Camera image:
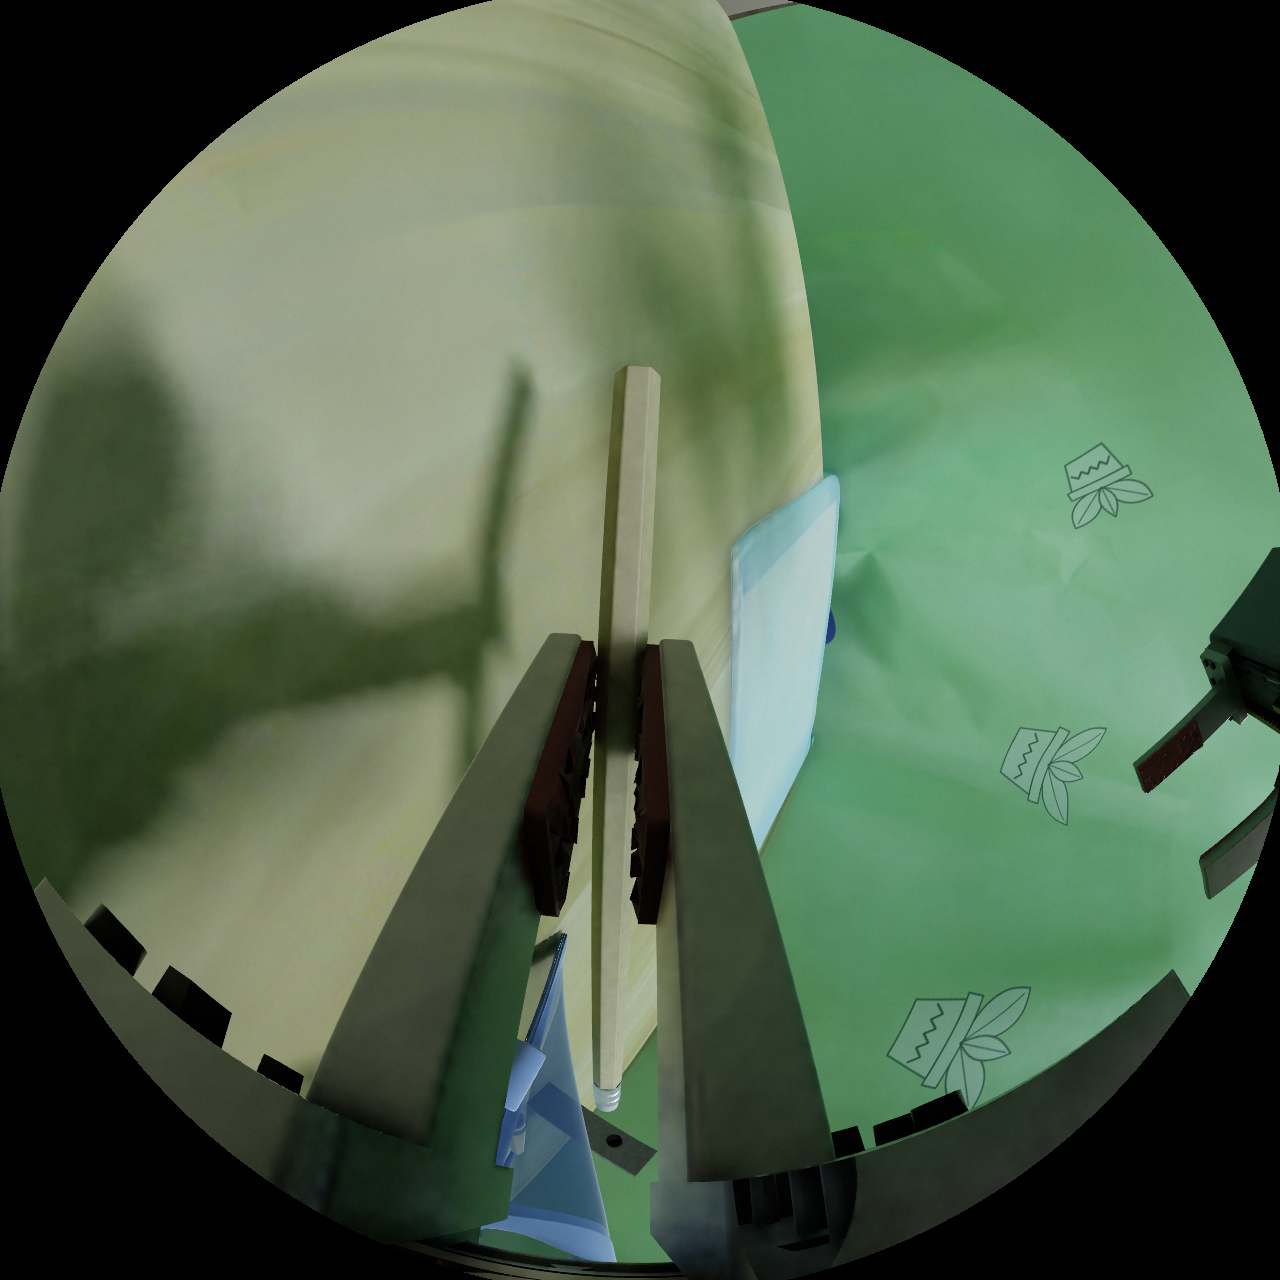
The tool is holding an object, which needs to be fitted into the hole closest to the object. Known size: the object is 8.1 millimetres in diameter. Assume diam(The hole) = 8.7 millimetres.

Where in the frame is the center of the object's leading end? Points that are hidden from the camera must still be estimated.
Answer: [606, 1104]
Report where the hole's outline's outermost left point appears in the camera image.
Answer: [606, 1140]
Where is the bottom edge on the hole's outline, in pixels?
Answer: [614, 1147]
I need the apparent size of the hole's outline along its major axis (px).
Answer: 16
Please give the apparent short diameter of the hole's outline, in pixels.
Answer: 13
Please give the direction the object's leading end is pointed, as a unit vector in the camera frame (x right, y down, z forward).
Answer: [-0.05, 0.99, 0.09]
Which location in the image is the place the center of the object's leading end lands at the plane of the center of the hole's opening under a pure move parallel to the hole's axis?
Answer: [613, 1141]
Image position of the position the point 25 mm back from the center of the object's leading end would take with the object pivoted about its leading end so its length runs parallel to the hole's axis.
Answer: [604, 1089]
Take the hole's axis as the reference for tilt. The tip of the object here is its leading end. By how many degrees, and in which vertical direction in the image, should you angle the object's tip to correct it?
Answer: 16° up
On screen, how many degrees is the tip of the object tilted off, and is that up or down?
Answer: 16°, down
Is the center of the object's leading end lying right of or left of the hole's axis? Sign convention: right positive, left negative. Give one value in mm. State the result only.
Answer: -0.4
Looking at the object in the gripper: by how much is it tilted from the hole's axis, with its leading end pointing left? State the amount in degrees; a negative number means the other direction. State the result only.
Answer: 1
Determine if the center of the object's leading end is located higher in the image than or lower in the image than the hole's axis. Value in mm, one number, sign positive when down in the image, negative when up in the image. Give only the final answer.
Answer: 0.6
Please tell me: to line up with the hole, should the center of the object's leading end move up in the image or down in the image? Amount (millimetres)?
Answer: 0.6 mm up
